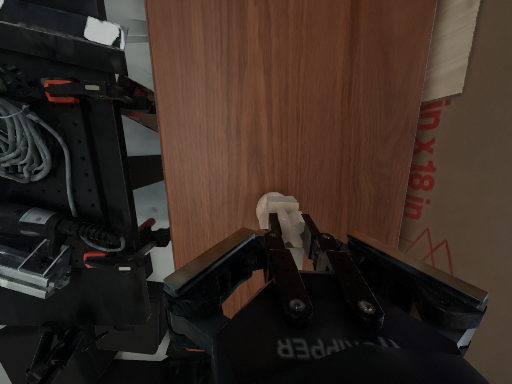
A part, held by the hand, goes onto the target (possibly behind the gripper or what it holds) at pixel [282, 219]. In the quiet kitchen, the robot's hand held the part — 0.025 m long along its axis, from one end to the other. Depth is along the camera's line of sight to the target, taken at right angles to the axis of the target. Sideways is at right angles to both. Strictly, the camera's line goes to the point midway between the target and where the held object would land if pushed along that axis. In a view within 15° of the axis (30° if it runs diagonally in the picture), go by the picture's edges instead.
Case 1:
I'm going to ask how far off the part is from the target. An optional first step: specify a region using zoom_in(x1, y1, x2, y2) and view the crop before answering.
zoom_in(250, 160, 350, 260)
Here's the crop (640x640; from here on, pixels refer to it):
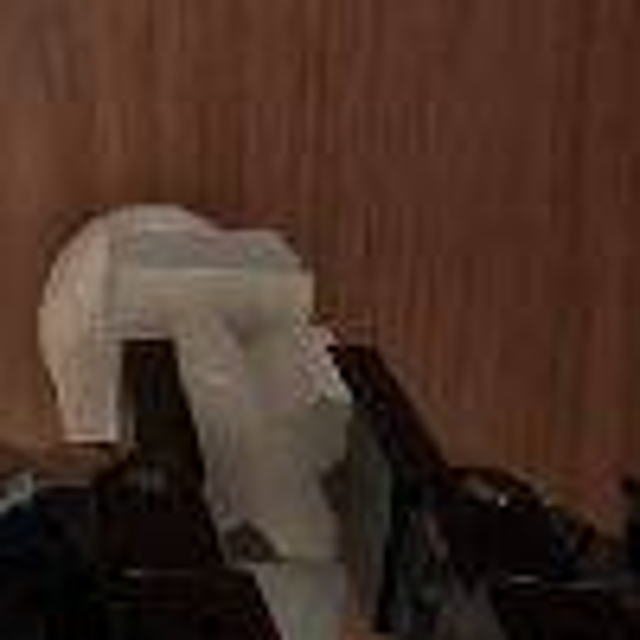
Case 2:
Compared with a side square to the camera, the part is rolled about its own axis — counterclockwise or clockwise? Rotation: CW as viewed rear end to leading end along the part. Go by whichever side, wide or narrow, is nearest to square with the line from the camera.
clockwise
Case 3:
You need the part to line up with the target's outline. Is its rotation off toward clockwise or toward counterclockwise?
It's off toward clockwise.
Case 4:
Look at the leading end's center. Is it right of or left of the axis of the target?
right
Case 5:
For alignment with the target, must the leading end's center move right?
no
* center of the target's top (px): (209, 380)
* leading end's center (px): (233, 390)
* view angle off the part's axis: 26°
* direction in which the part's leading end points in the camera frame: [0.02, -0.28, 0.96]
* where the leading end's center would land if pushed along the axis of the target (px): (228, 379)
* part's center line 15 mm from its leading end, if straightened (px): (248, 430)
